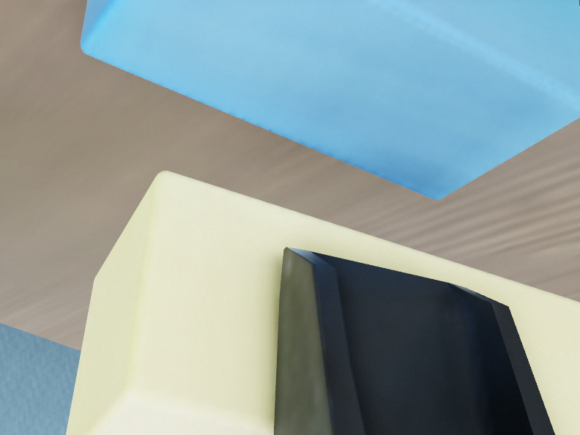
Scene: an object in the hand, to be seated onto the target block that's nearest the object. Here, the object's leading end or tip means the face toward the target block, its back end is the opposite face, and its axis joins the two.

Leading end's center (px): (333, 287)
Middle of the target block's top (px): (340, 83)
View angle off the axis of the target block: 51 deg
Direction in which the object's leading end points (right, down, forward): [0.09, -0.86, 0.51]
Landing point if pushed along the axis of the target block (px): (335, 171)

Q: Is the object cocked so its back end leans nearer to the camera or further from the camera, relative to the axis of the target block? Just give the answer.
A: Nearer

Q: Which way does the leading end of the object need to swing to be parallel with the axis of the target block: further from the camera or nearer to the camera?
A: Nearer

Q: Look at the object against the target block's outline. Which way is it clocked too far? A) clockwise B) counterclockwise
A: B

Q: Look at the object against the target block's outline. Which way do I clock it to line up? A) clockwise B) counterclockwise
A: A

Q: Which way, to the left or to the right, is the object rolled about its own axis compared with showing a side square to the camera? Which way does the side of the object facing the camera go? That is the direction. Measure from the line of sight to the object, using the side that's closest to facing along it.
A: Right

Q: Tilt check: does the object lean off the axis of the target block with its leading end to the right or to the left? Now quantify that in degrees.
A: 0 deg

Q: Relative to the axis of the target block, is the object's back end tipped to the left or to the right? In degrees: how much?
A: 0 deg

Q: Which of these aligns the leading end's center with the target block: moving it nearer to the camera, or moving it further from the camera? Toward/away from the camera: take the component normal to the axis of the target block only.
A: Nearer

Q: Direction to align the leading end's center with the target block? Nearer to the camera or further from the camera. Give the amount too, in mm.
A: Nearer, 21 mm

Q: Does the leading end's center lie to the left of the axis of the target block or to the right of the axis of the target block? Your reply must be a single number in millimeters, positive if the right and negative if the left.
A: -1
